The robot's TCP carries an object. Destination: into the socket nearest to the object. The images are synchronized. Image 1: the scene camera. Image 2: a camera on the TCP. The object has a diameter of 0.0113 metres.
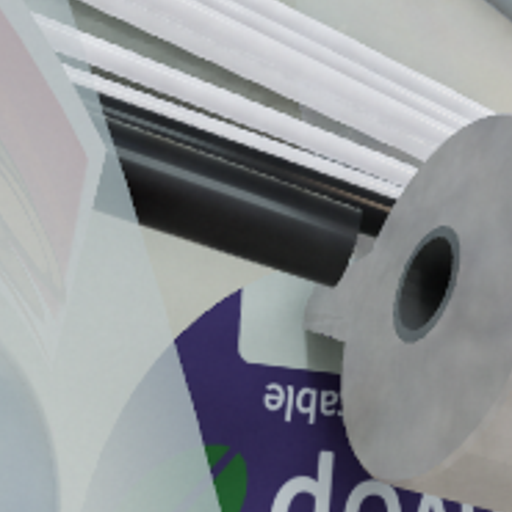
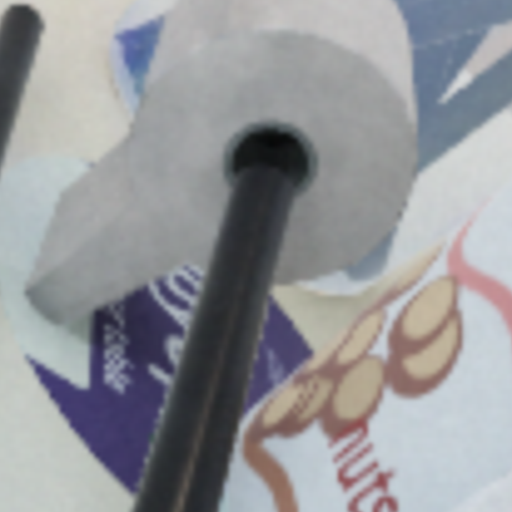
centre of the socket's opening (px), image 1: (424, 282)
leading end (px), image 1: (345, 248)
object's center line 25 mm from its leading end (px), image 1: (160, 184)
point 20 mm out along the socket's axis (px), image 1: (293, 232)
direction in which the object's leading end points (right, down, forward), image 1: [0.92, 0.34, 0.21]
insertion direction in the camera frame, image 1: [0.88, 0.37, 0.31]
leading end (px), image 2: (262, 192)
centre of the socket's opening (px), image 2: (269, 163)
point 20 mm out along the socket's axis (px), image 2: (263, 212)
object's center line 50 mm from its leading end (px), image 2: (217, 357)
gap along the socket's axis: 12.6 mm
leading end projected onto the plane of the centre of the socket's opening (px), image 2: (265, 162)
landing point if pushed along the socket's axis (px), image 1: (424, 279)

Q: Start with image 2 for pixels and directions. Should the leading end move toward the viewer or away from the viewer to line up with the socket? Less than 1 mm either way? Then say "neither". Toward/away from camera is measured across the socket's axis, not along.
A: neither

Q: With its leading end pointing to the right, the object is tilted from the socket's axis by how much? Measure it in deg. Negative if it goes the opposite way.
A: +4

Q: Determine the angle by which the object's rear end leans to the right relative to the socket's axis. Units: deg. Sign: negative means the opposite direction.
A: -4

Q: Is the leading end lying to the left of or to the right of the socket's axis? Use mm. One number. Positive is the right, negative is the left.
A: -0.7

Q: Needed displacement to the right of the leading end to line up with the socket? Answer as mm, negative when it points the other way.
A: +0.7

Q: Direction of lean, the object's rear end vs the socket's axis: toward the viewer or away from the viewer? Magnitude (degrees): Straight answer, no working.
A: away, 4°
